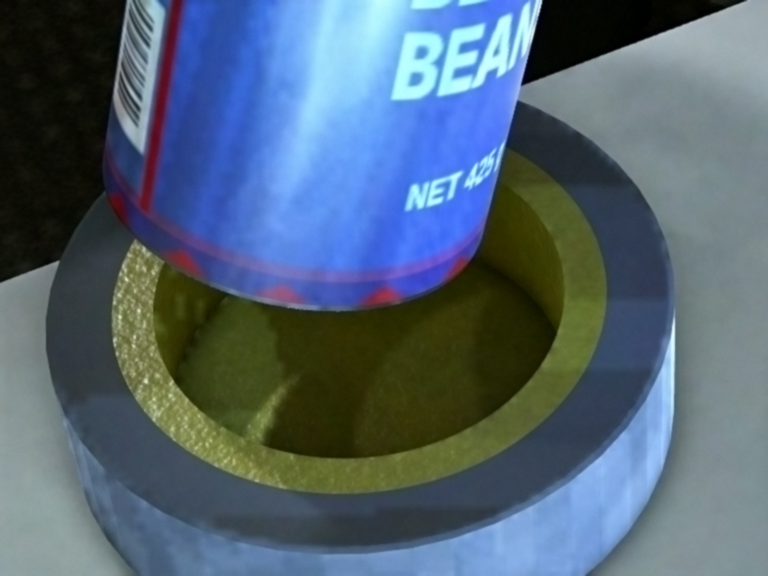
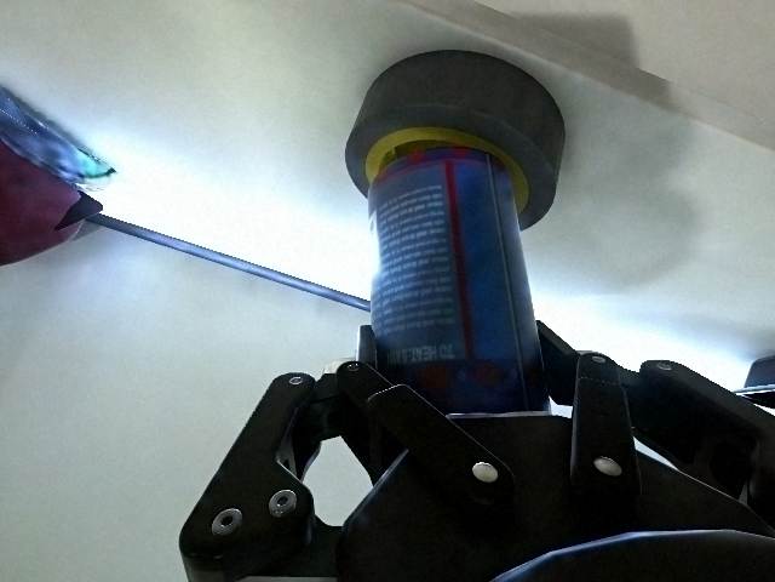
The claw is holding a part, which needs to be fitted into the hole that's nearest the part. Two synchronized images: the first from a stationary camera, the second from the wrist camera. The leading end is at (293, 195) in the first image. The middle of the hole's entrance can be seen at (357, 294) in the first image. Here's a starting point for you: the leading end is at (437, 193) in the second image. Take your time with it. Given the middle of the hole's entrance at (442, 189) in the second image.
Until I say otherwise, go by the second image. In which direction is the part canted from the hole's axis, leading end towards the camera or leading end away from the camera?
away
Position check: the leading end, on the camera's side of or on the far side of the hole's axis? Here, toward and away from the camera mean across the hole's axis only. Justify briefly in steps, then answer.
The second image: leading end at (437, 193), hole at (442, 189)
The first image: leading end at (293, 195), hole at (357, 294)
Let g be the gap along the axis, d the offset away from the second image's camera, and s the offset to the right in the second image
s ≈ -2.2 mm
In the second image it looks 2.8 mm out along the axis: 0.83 g + 0.55 d = 2.8
In the first image it looks 20.2 mm out along the axis: 0.66 g - 0.67 d + 0.34 s = 20.2
Solving: g = 14.6 mm, d = -16.9 mm
So: camera's side
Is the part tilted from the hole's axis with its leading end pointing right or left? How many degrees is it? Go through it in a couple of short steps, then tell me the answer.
Leading end at (437, 193)
50 mm back along its center line: (445, 283)
If it were straight, that would be at (411, 280)
The difference has a component of 34.0 px right
At about 2.07 px/mm, that's 34.0 / 2.07 = 16.4 mm
Its rear end leans asin(16.4 / 50) = 19° that way, so its leading end points left
So: 19° left
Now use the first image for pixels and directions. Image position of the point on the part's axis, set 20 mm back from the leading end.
(311, 108)
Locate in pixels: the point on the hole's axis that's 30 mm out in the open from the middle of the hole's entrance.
(344, 186)
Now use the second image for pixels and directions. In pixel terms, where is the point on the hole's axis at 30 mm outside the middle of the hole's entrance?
(429, 234)
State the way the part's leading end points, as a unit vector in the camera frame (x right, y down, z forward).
[-0.04, -0.95, 0.31]
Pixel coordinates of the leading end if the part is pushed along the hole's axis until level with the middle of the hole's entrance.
(443, 171)
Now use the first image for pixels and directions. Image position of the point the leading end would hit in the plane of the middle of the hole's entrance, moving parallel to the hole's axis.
(301, 247)
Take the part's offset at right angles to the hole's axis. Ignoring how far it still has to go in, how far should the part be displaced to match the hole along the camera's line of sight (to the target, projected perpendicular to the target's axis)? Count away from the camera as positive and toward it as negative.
-14.1 mm
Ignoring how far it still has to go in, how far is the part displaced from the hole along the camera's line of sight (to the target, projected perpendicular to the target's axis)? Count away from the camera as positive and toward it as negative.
+14.1 mm
